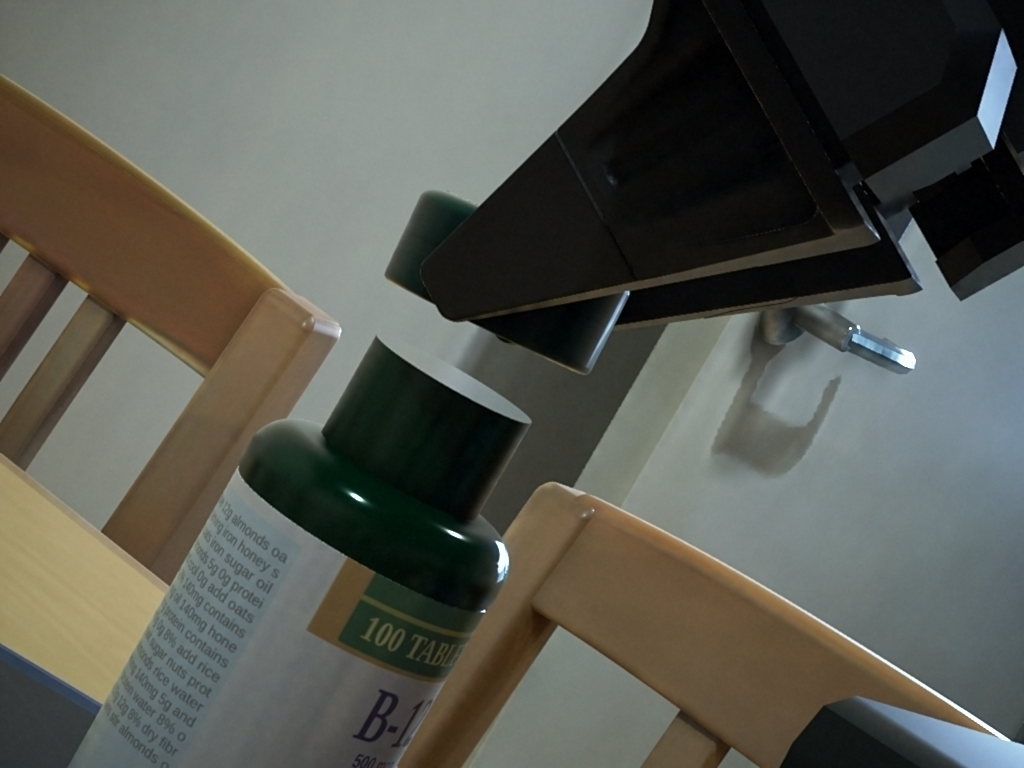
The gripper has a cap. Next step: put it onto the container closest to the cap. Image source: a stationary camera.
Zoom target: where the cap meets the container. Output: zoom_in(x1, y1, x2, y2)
zoom_in(230, 170, 570, 510)
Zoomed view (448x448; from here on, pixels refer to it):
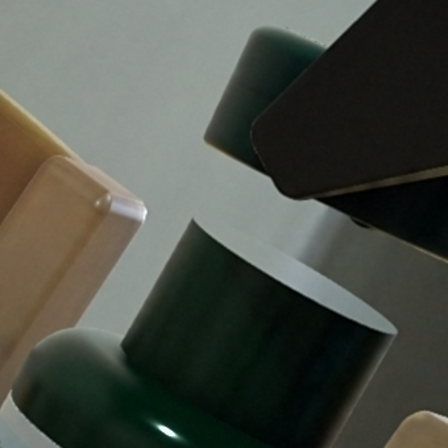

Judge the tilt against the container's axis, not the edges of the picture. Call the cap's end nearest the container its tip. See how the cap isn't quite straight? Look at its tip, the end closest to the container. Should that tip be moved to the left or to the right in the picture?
Left

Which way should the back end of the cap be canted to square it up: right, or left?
It should be canted right.

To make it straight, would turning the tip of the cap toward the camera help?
No
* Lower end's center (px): (336, 207)
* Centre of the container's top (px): (295, 274)
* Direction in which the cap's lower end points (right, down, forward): [-0.44, 0.90, 0.03]
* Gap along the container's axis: 10.4 mm
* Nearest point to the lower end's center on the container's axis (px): (334, 205)
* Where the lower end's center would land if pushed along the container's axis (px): (297, 275)
